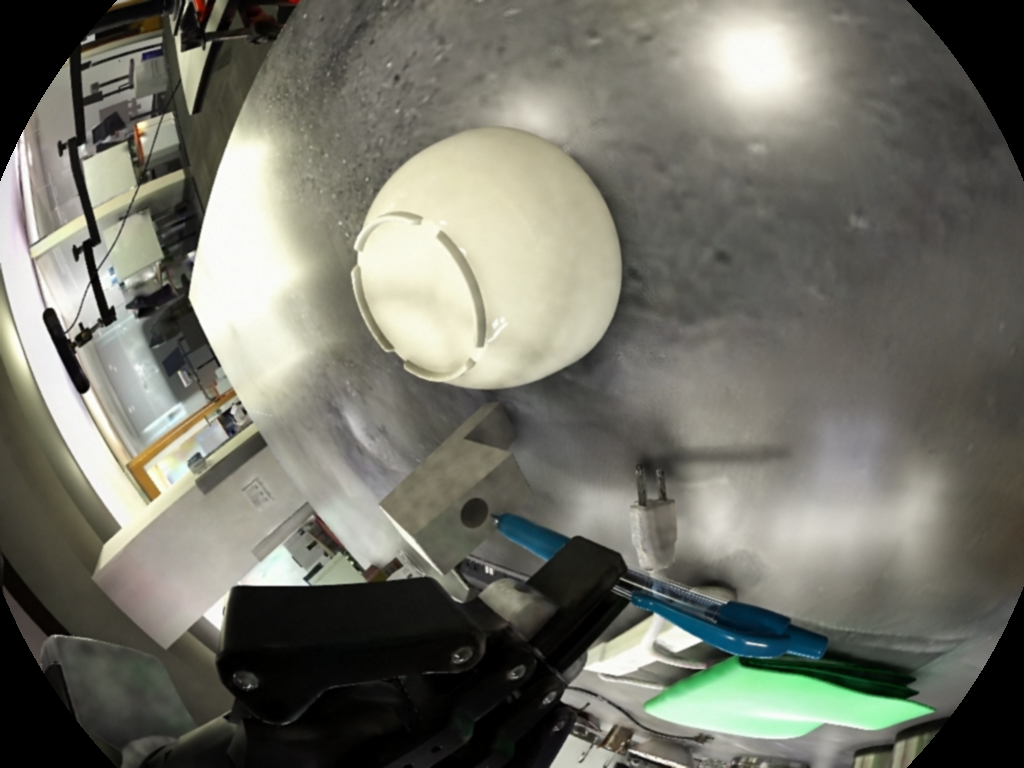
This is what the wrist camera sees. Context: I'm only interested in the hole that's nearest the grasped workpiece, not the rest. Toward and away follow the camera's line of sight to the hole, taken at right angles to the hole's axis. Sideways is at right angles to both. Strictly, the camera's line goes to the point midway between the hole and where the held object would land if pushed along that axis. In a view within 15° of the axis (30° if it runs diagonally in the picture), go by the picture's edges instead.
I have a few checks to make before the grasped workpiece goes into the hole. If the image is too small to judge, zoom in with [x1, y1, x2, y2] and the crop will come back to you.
[430, 460, 550, 580]
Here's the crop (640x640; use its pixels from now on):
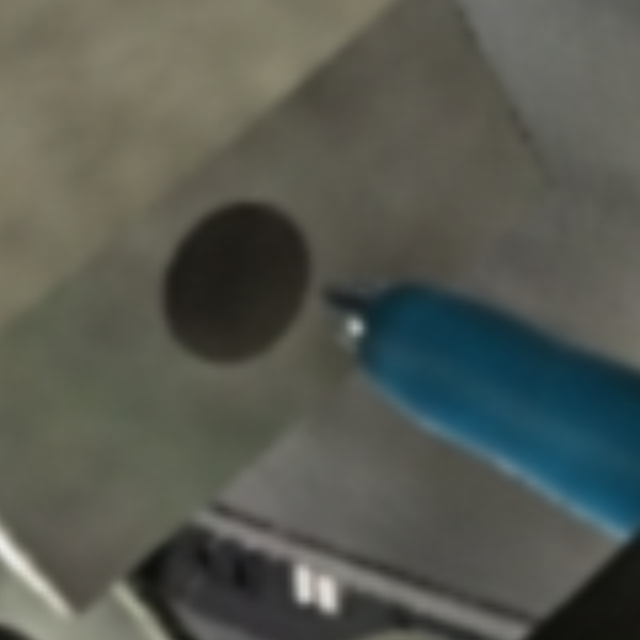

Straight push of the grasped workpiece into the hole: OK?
No. Swing the grasped workpiece's rear end 4.3° away from the viewer, pivoting on its leading end. Move the grasped workpiece 0.003 m toward the bottom of the picture and 0.005 m toward the viewer. Then push it straight in.
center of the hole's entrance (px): (238, 283)
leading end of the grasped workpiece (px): (330, 296)
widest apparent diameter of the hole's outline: 170 px
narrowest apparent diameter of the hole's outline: 138 px
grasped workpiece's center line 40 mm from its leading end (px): (618, 445)
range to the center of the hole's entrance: 17.8 cm
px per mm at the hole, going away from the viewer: 9.3
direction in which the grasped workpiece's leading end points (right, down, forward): [-0.55, 0.01, 0.84]

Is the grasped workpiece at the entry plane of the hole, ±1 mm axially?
no
